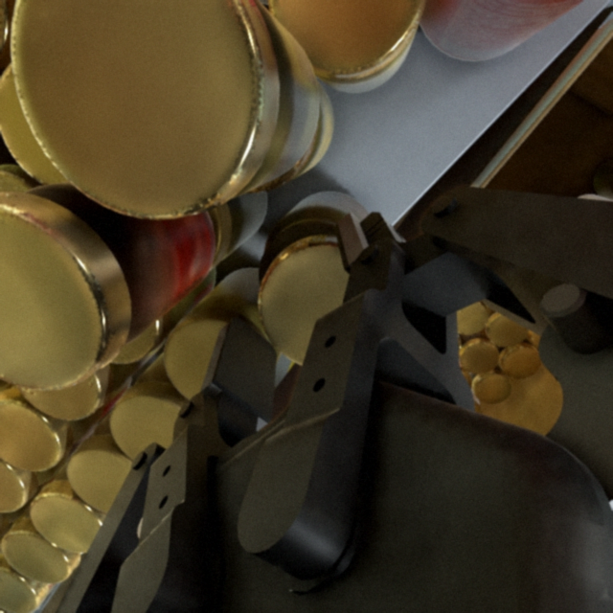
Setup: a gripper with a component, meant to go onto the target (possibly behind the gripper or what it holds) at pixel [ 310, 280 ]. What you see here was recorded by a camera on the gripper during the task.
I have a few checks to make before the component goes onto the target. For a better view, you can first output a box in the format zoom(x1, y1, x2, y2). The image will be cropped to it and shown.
zoom(230, 190, 450, 410)
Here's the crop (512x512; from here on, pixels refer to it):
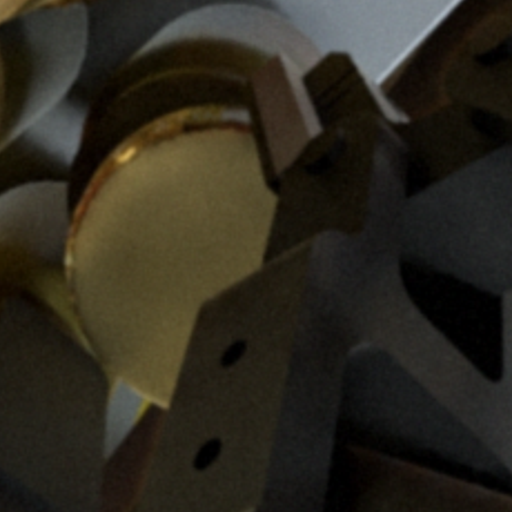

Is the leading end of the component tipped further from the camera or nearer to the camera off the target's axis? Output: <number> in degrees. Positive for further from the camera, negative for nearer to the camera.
+3

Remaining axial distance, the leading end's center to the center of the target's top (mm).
9.7 mm

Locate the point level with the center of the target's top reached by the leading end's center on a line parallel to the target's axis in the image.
x=233, y=238

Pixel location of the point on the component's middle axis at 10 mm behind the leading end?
x=220, y=280

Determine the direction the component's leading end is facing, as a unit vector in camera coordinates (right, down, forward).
[0.15, -0.34, 0.93]

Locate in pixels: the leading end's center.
x=226, y=259

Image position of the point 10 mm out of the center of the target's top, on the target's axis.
x=178, y=230

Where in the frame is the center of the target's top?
x=187, y=210

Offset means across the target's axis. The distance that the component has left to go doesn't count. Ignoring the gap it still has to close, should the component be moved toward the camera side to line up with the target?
Yes

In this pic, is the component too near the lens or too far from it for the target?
Too far
